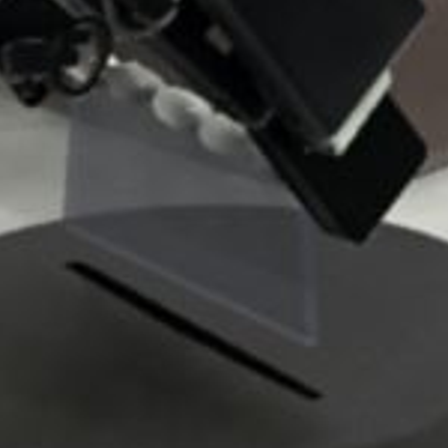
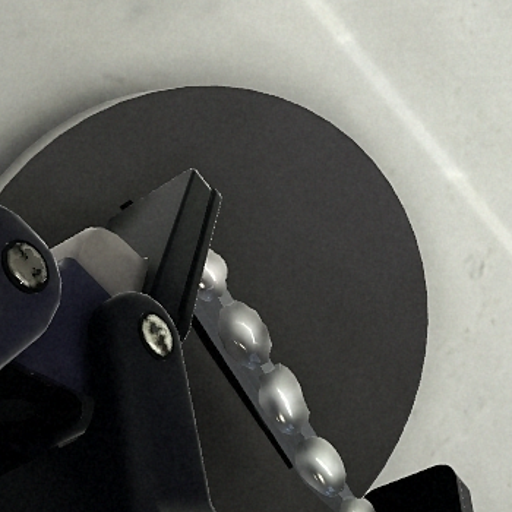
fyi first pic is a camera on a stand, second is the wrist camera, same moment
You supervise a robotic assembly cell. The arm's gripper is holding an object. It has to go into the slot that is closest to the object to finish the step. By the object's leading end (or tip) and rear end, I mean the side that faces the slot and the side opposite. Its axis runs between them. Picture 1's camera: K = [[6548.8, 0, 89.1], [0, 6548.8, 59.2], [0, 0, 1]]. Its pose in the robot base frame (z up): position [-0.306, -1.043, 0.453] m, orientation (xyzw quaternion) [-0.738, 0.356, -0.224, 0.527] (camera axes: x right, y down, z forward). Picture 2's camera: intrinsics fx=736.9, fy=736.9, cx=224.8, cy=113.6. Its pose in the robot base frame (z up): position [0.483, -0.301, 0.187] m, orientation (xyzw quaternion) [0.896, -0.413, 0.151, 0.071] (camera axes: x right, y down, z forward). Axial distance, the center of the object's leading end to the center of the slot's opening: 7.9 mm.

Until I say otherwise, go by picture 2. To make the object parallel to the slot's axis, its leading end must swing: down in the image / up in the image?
Up
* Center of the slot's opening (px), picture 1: (188, 329)
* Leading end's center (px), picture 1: (186, 285)
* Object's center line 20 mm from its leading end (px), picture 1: (183, 174)
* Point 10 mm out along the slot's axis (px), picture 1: (186, 274)
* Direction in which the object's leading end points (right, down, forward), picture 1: [0.03, 0.95, 0.31]
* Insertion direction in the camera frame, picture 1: [0.04, 0.94, 0.34]
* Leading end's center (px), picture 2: (222, 348)
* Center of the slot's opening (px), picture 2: (211, 340)
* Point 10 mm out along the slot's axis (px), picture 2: (226, 353)
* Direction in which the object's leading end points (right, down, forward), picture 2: [-0.34, 0.03, 0.94]
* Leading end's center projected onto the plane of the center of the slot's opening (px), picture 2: (211, 338)
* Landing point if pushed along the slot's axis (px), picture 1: (188, 328)
